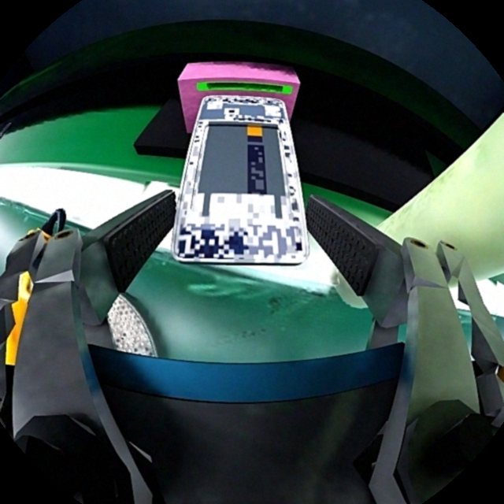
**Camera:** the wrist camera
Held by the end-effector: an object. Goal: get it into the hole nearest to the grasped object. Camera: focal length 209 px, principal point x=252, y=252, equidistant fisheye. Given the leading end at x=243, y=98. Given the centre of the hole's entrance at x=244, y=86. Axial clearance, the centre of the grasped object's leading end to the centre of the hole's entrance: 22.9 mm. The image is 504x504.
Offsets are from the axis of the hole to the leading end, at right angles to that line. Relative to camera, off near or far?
Far
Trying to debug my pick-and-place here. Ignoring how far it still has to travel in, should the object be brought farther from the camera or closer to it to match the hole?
Closer
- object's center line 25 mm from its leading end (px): x=243, y=111
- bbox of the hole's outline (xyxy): [206, 83, 283, 92]
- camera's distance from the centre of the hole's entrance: 24.4 cm
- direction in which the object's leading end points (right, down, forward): [-0.01, -0.95, 0.32]
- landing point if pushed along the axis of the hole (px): x=244, y=89
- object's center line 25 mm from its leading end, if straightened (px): x=243, y=111
